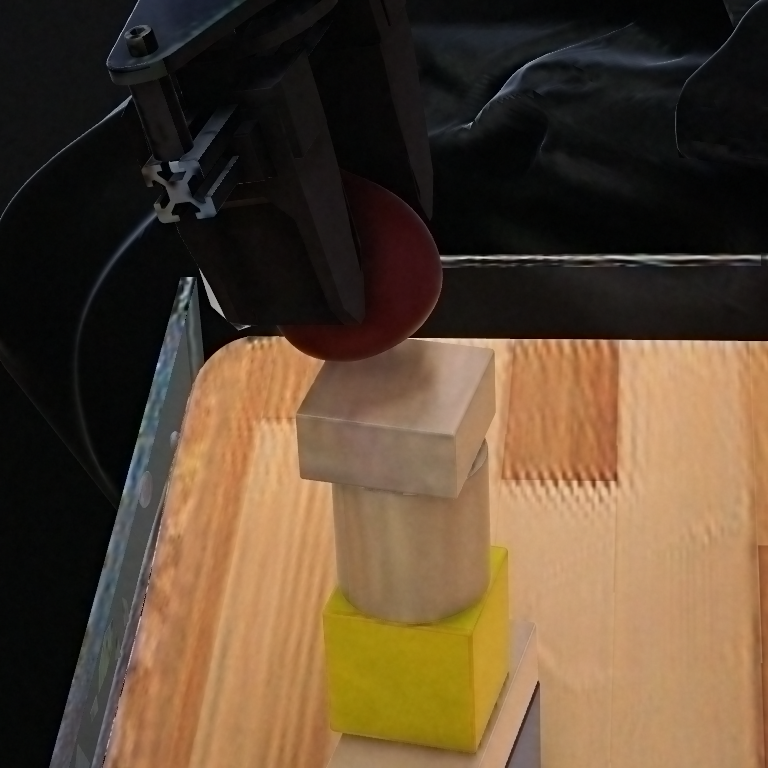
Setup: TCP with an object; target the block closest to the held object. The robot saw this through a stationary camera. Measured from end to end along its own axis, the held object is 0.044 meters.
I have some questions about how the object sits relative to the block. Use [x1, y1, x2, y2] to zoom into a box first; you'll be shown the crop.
[150, 70, 560, 480]
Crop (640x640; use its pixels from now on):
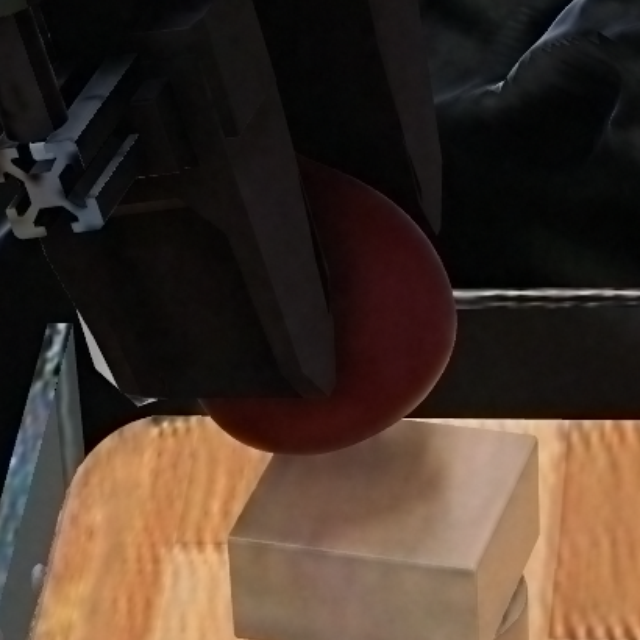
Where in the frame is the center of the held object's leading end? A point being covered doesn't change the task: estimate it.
(356, 406)
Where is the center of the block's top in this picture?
(384, 483)
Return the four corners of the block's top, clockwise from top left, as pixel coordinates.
(298, 402), (541, 431), (476, 569), (223, 536)
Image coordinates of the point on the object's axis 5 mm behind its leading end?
(338, 370)
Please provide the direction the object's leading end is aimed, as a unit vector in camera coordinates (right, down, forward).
[0.41, 0.82, 0.40]
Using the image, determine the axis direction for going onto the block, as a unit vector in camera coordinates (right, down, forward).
[0.04, 0.84, 0.55]
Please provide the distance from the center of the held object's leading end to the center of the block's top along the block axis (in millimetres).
10 mm
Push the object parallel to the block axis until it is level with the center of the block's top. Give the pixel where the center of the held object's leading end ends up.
(359, 475)
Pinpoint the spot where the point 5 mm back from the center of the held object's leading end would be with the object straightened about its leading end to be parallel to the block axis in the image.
(354, 369)
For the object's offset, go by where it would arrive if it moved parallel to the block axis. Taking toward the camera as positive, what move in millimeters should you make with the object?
2 mm
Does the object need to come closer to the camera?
Yes.
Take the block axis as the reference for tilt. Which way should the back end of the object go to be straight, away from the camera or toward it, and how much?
Toward the camera, 8 degrees.
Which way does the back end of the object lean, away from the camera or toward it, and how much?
Away from the camera, 8 degrees.
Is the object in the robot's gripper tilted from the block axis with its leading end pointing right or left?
Right
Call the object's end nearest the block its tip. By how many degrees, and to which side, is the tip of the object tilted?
22° to the right
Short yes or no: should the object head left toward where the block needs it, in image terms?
No
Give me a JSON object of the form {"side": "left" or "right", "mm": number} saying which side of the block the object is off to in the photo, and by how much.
{"side": "left", "mm": 3}
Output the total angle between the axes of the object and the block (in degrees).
23 degrees
